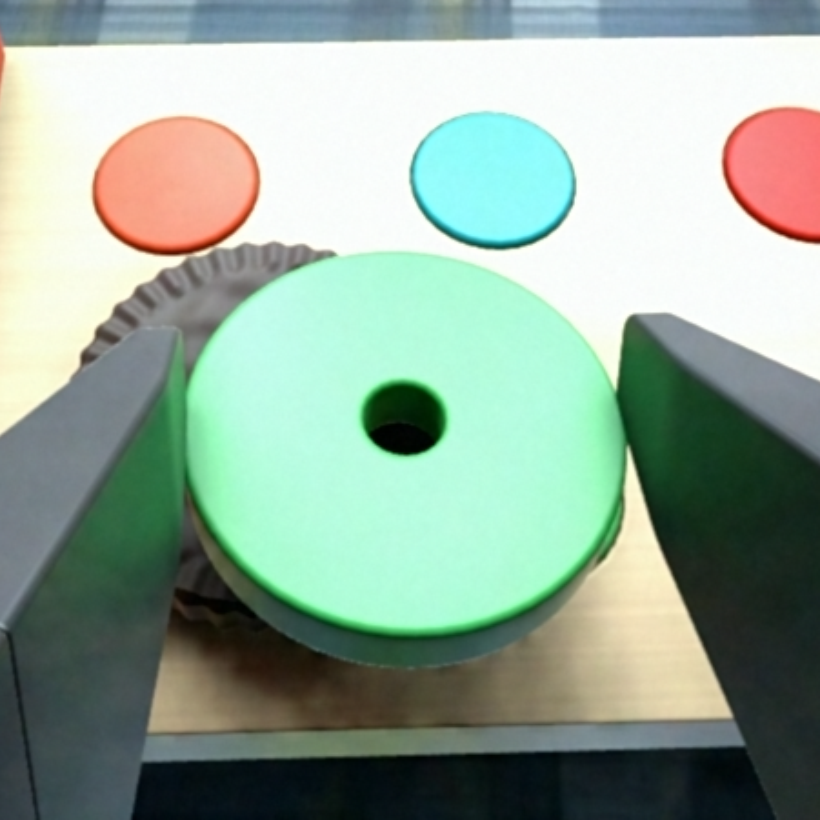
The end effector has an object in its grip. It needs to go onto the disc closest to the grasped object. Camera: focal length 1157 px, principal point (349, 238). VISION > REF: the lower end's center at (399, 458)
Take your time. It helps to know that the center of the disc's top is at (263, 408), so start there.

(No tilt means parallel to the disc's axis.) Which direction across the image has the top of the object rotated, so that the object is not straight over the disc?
Right
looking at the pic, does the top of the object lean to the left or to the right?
right
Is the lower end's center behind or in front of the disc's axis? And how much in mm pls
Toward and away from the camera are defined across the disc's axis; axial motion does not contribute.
In front, 9 mm
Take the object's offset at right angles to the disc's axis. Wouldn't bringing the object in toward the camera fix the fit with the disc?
No
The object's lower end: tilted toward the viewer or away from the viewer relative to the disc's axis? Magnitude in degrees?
Toward, 10 degrees
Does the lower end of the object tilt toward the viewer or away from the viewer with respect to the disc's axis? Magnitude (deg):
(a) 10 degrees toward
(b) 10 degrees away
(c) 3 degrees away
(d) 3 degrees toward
a
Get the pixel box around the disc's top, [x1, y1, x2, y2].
[63, 240, 460, 612]
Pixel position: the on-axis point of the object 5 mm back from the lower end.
(402, 432)
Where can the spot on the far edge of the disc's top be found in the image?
(265, 238)
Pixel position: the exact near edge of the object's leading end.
(414, 670)
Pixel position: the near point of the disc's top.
(261, 613)
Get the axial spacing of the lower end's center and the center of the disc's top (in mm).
8 mm
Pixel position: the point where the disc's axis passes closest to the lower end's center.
(259, 377)
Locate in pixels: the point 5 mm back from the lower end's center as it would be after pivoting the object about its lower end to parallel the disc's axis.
(401, 440)
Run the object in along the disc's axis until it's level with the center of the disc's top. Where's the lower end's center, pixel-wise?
(395, 486)
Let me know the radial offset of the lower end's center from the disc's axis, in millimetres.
17 mm
